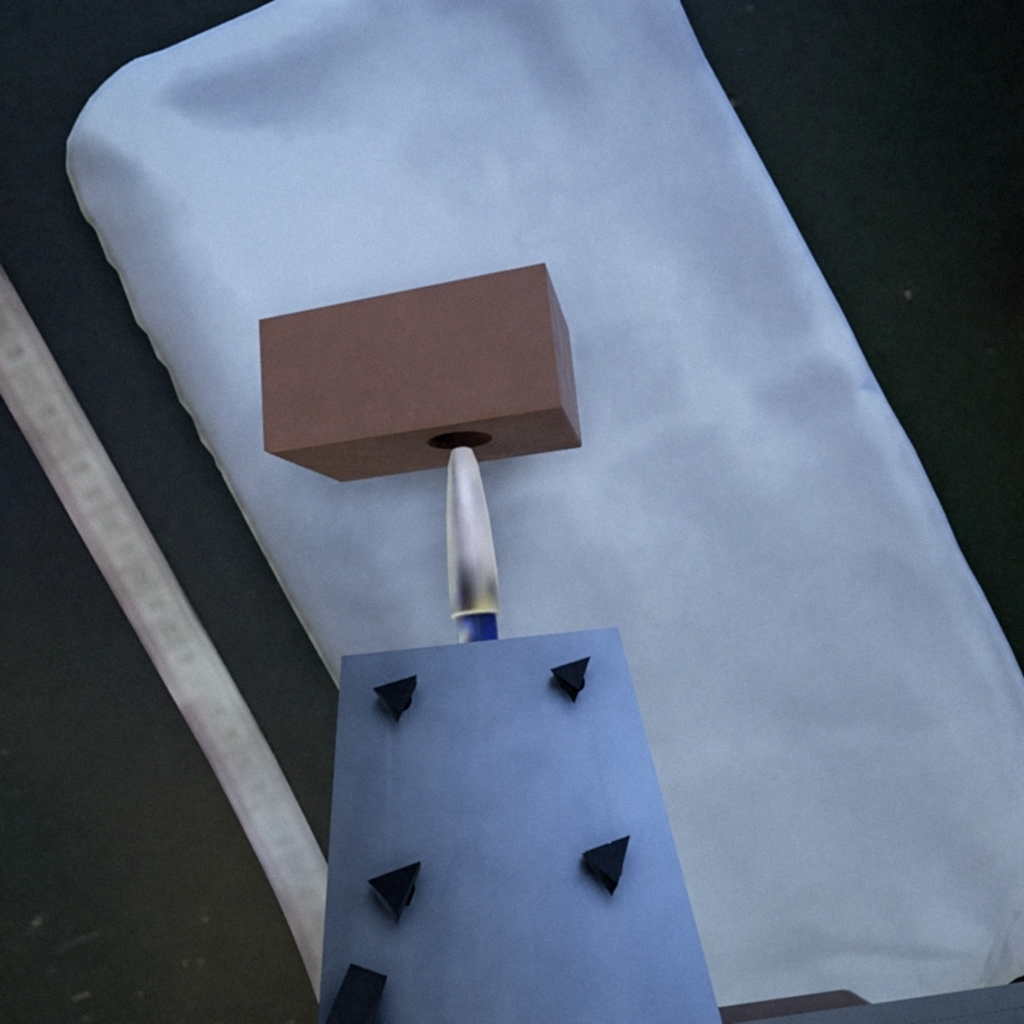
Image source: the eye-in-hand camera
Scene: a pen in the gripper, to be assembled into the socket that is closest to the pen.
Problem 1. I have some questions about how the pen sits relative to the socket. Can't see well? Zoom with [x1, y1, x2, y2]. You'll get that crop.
[360, 430, 590, 660]
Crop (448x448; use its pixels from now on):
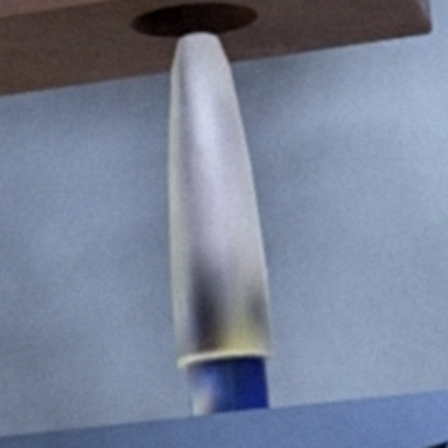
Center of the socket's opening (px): x=194, y=20
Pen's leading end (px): x=197, y=37
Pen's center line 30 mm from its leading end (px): x=221, y=304
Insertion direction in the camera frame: [-0.10, -0.98, 0.16]
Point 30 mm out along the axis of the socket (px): x=218, y=295
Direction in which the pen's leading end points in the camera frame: [-0.10, -0.95, 0.29]
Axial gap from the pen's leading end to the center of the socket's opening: 1.4 mm
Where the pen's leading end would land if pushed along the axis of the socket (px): x=196, y=24
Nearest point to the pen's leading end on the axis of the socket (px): x=195, y=33

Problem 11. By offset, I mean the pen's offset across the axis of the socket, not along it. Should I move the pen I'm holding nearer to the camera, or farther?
I should move it nearer.

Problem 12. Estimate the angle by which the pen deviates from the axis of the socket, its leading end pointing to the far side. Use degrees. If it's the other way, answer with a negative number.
7.6

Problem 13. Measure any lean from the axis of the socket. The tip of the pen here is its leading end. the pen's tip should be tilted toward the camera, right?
yes
